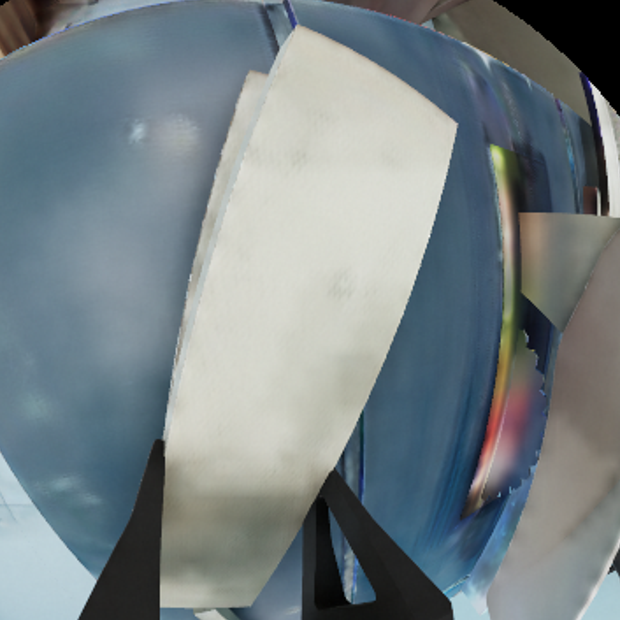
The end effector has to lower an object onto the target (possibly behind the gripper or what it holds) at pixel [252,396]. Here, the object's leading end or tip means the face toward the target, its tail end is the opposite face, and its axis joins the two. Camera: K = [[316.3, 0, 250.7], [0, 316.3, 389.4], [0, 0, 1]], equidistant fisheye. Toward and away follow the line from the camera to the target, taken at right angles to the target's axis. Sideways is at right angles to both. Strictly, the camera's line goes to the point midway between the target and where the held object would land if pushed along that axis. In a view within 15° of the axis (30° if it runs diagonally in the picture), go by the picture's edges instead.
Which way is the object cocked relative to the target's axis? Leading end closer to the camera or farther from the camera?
Closer
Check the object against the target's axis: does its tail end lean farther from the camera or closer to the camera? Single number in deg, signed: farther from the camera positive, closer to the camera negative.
3.1
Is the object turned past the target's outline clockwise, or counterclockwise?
clockwise
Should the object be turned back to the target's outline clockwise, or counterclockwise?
counterclockwise
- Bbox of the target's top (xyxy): [152, 66, 398, 578]
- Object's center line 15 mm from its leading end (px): (270, 427)
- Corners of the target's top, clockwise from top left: (248, 66), (398, 129), (254, 578), (152, 577)
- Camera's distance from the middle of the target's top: 12.0 cm
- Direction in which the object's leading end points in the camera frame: [-0.23, -0.44, 0.87]
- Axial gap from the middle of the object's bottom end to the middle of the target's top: 8.8 mm
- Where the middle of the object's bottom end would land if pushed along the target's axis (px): (253, 394)
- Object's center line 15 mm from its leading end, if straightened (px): (268, 425)
